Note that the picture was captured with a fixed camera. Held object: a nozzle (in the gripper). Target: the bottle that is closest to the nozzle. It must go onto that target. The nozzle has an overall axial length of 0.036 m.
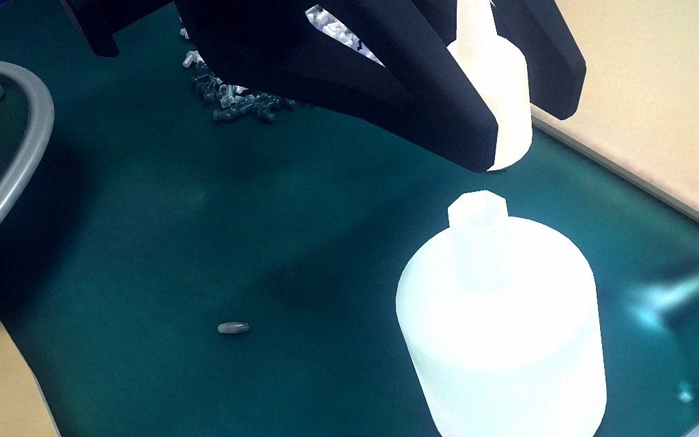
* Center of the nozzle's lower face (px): (486, 136)
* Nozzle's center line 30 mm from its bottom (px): (480, 15)
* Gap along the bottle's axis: 20.9 mm
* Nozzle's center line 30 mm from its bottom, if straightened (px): (465, 3)
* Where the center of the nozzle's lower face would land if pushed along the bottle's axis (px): (498, 212)
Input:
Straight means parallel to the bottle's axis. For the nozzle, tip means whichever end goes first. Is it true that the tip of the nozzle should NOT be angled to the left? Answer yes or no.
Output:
yes
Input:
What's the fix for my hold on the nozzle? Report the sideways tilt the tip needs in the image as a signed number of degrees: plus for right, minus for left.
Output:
4°
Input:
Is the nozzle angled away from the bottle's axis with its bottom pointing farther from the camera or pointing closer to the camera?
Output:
Farther
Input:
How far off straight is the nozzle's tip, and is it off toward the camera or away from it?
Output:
8°, away from the camera
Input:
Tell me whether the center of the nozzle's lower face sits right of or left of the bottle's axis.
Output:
Right
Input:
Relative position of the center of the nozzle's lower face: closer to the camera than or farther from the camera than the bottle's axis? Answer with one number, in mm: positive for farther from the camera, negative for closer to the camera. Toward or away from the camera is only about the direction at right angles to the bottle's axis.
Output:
-1.3
